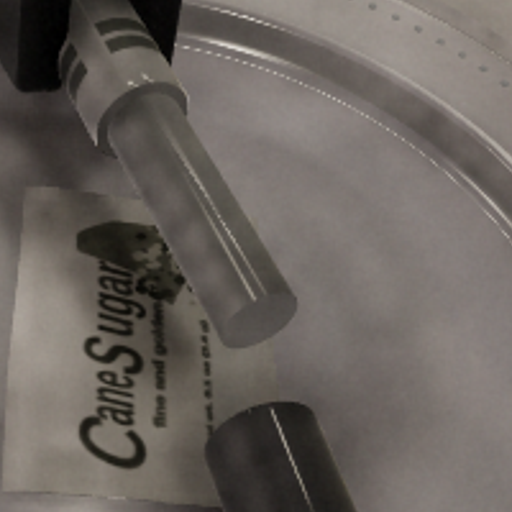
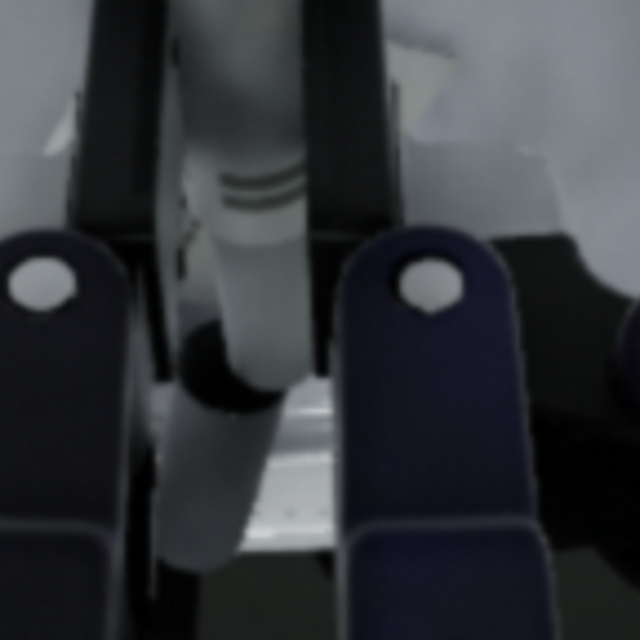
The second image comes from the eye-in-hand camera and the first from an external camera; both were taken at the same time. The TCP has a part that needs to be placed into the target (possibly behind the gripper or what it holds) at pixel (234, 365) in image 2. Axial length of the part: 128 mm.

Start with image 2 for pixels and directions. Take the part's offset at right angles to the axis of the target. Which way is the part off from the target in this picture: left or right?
right
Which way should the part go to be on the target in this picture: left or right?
left
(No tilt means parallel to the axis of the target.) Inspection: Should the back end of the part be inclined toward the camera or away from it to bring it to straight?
The back end should be inclined 8° away from the camera.
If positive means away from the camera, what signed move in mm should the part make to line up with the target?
+5.2 mm
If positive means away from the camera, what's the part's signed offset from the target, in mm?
-5.2 mm
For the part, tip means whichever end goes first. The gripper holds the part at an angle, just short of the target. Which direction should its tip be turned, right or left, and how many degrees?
Left, 9 degrees
